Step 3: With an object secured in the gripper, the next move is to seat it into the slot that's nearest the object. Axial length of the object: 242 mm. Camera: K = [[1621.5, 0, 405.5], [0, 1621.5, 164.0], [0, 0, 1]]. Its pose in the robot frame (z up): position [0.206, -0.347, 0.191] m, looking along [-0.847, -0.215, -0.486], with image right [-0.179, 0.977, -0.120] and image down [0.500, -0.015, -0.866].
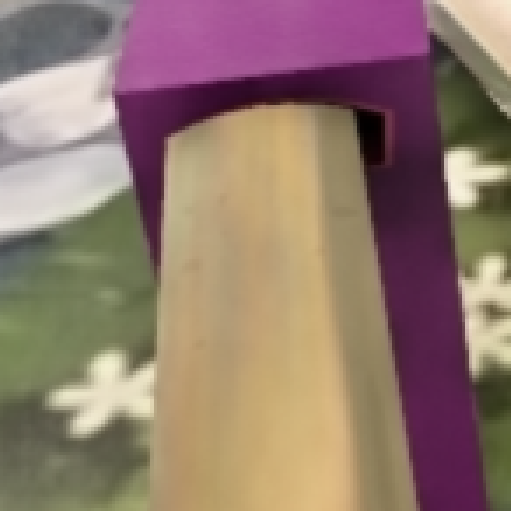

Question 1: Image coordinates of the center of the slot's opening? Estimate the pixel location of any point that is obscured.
(281, 139)

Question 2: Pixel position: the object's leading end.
(262, 131)

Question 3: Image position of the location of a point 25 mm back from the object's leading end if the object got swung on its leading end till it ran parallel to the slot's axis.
(254, 243)

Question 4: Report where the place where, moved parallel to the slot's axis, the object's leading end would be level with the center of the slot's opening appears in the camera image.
(262, 123)

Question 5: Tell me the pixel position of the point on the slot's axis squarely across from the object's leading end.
(280, 147)

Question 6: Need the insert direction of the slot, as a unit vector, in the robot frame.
[-0.97, -0.22, 0.00]

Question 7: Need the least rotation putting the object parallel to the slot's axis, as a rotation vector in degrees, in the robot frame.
[0, -1, -3]

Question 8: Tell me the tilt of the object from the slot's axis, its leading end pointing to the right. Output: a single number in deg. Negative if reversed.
-3

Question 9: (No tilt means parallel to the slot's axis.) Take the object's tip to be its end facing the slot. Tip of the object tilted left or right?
Left

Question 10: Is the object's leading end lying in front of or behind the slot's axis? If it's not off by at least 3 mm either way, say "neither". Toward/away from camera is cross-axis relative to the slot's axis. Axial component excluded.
neither

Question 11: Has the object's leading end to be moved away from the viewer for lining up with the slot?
yes

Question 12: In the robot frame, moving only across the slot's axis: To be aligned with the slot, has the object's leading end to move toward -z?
yes

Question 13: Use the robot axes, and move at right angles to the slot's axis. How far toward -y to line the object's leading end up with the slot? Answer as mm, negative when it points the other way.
-2

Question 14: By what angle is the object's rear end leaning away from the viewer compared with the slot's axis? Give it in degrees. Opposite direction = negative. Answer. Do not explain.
0
